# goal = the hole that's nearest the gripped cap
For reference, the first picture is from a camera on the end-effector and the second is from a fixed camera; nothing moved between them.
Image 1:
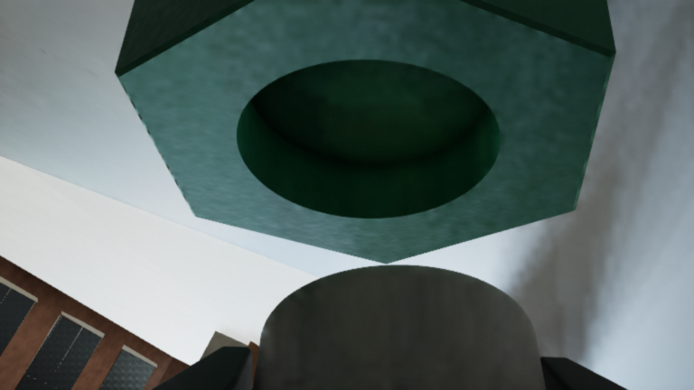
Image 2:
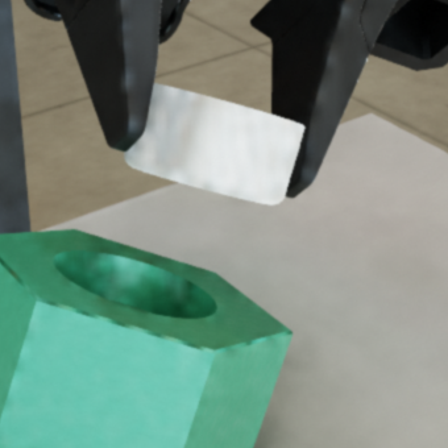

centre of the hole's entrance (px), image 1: (368,150)
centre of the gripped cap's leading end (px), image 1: (397,336)
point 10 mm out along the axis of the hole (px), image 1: (365,206)
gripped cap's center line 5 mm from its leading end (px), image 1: (397,368)
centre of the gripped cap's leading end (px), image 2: (203,186)
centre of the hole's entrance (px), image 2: (137,283)
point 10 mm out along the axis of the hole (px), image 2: (150,244)
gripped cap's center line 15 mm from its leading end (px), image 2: (220,122)
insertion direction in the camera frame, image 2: [-0.32, 0.93, 0.19]
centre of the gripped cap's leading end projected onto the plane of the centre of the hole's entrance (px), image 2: (167,297)
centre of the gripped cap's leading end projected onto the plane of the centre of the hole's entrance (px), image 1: (400,175)

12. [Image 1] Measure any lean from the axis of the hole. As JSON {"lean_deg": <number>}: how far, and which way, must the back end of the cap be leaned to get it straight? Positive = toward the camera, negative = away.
{"lean_deg": -9}

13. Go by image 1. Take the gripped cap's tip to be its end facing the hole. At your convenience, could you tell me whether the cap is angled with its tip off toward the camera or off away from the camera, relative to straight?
Away

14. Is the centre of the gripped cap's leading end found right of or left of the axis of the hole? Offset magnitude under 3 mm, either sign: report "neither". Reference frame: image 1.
right

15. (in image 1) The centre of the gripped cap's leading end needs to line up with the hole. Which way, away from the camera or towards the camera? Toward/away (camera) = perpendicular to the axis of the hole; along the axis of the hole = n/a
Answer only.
towards

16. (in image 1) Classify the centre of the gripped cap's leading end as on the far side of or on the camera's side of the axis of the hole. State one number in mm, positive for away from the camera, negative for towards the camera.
6.4
